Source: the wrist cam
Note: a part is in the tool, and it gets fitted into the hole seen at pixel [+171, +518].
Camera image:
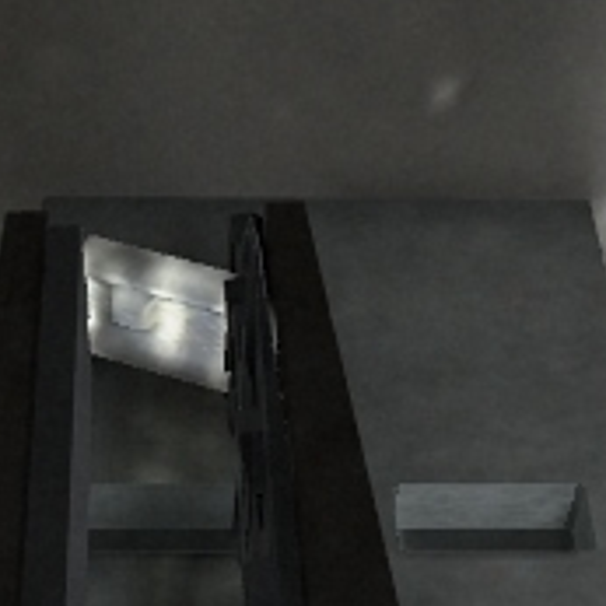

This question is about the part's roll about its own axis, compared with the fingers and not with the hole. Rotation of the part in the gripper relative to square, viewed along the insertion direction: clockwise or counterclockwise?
Clockwise
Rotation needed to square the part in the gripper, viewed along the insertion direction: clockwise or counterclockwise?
Counterclockwise
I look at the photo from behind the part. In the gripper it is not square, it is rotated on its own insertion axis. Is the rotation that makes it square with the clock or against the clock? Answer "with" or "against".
against
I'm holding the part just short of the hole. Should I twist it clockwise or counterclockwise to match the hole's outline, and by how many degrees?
Counterclockwise, 21 degrees.
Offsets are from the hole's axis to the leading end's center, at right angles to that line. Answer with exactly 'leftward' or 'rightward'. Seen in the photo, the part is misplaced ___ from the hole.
leftward
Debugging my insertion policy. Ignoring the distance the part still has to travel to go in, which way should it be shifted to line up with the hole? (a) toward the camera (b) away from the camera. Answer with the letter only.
a
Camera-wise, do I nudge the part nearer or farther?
nearer
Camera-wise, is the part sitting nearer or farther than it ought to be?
farther
